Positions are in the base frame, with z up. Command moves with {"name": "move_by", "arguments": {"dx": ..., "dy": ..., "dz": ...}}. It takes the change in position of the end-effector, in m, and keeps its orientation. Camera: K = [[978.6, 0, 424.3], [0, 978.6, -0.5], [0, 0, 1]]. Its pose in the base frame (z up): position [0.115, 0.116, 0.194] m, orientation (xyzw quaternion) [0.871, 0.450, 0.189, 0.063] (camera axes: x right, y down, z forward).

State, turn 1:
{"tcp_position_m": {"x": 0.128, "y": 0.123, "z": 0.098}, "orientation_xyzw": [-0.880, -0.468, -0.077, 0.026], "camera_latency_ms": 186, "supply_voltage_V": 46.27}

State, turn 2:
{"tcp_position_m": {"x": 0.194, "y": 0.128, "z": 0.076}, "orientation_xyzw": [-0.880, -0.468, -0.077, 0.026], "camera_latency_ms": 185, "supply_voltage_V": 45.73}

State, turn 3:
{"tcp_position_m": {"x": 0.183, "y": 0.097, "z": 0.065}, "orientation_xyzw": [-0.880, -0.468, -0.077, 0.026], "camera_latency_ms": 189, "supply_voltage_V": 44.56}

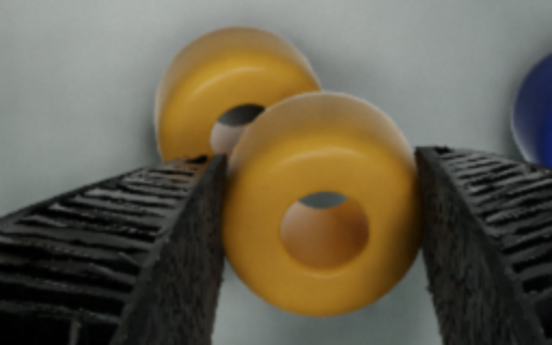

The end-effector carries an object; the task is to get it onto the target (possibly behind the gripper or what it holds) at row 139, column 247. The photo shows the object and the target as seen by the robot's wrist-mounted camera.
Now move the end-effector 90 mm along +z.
{"name": "move_by", "arguments": {"dx": 0.000, "dy": 0.000, "dz": 0.090}}
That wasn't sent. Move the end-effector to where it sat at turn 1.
{"name": "move_by", "arguments": {"dx": -0.055, "dy": 0.026, "dz": 0.033}}
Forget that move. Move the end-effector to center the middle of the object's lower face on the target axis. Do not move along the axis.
{"name": "move_by", "arguments": {"dx": -0.006, "dy": -0.008, "dz": 0.000}}
